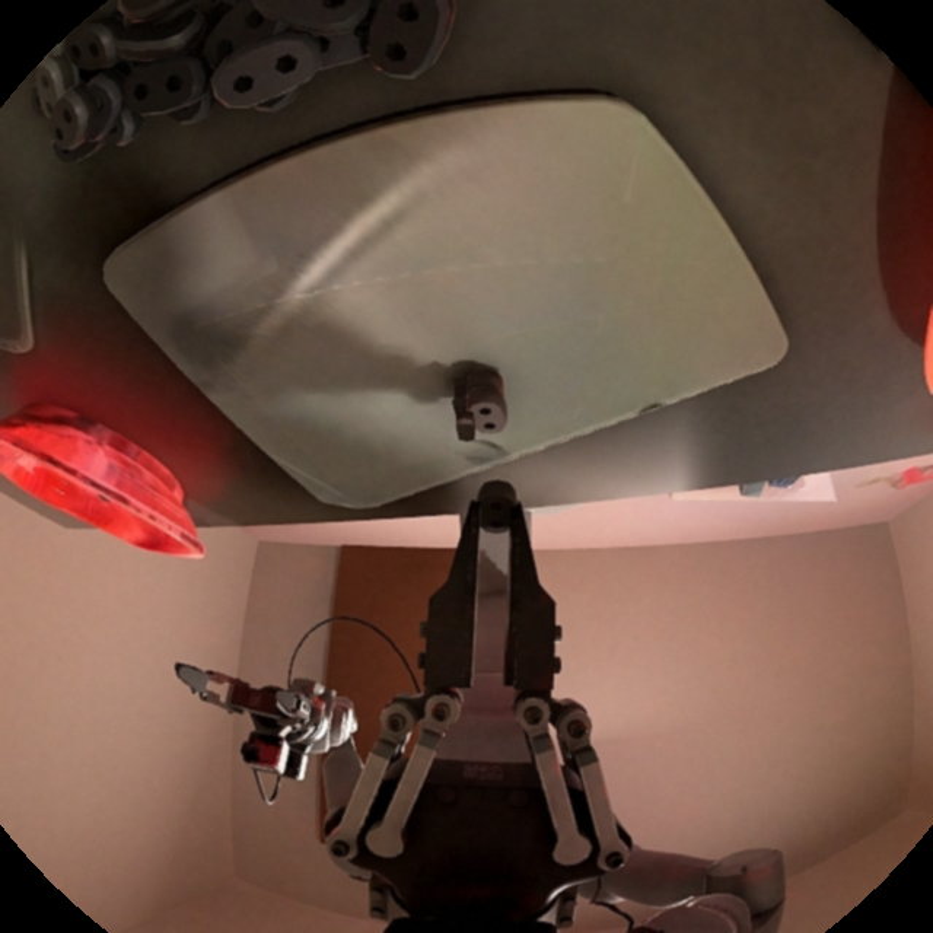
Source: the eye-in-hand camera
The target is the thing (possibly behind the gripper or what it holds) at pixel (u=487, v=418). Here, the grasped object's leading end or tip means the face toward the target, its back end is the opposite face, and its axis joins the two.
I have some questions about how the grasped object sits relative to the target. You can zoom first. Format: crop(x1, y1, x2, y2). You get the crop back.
crop(390, 310, 590, 510)
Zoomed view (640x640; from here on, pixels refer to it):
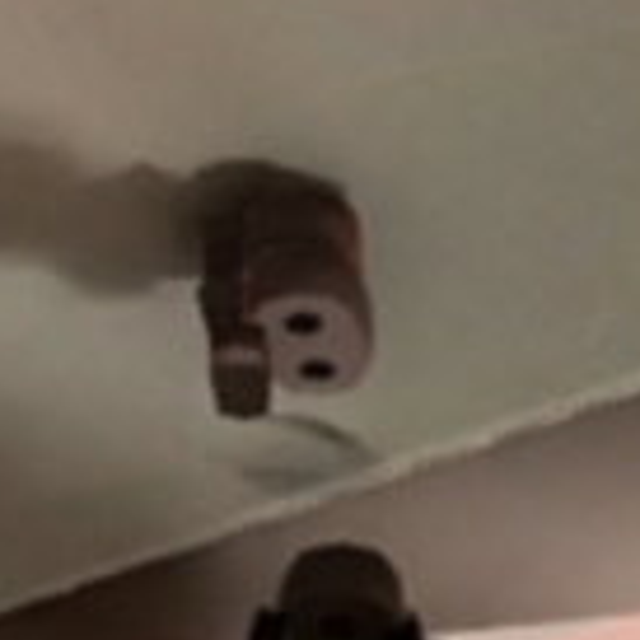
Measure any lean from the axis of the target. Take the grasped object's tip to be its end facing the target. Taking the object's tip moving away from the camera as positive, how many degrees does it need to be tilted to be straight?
-20°
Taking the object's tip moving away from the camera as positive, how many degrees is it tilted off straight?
20°
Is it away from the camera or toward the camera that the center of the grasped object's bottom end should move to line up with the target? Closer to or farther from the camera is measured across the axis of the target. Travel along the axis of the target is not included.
Toward
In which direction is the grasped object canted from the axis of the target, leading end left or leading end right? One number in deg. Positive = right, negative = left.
1
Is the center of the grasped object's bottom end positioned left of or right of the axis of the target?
Right
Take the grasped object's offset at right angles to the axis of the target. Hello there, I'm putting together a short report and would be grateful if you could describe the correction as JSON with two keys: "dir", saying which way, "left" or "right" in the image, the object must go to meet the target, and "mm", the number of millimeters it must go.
{"dir": "left", "mm": 3.4}
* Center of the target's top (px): [310, 347]
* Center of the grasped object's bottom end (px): [340, 606]
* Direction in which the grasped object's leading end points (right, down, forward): [0.07, -0.67, 0.74]
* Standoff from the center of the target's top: 25.2 mm
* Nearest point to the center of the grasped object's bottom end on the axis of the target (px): [307, 557]
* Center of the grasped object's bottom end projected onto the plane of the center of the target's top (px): [340, 407]
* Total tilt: 20°
